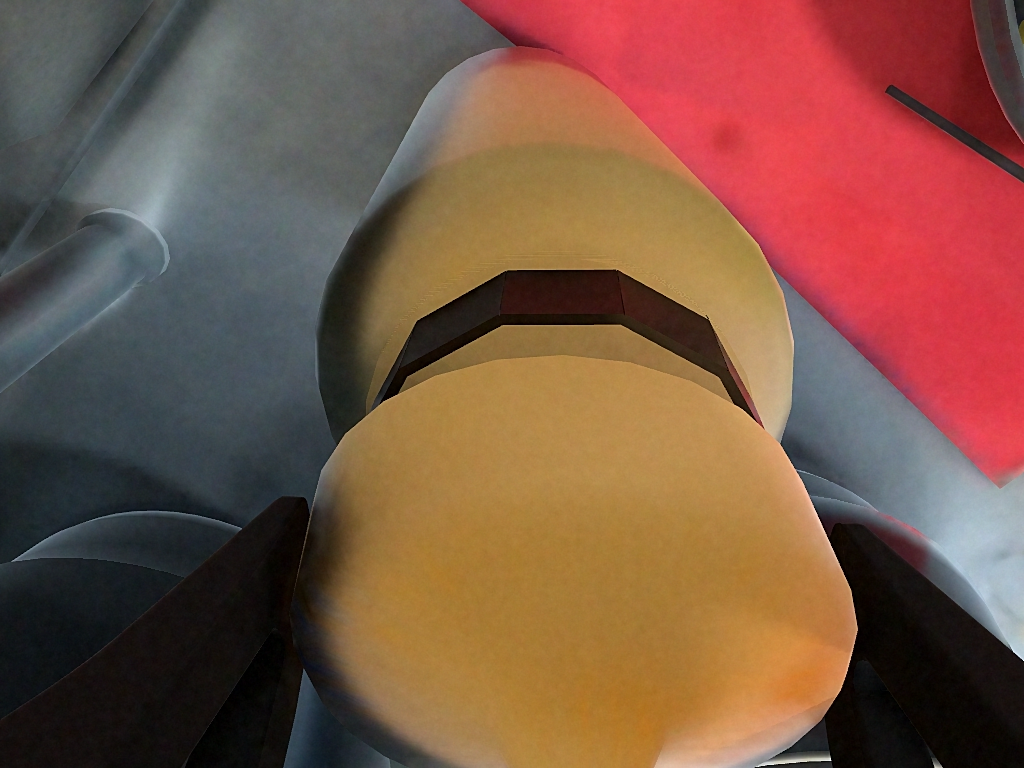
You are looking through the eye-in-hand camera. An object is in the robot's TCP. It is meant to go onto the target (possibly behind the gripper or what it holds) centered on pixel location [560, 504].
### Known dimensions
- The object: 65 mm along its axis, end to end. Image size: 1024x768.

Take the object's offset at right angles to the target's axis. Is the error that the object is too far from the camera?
Yes

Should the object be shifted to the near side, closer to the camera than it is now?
Yes

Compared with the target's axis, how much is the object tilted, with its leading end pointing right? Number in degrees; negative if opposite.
-1

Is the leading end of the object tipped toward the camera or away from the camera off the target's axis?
Toward

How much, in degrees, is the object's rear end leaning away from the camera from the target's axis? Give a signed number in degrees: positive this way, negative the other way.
11
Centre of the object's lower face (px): (558, 550)
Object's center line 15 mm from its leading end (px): (560, 657)
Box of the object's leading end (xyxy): [313, 357, 810, 682]
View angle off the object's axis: 51°
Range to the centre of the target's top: 10.8 cm
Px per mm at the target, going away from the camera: 6.2
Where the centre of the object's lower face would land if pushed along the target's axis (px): (559, 518)
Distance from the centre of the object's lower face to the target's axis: 2.3 mm
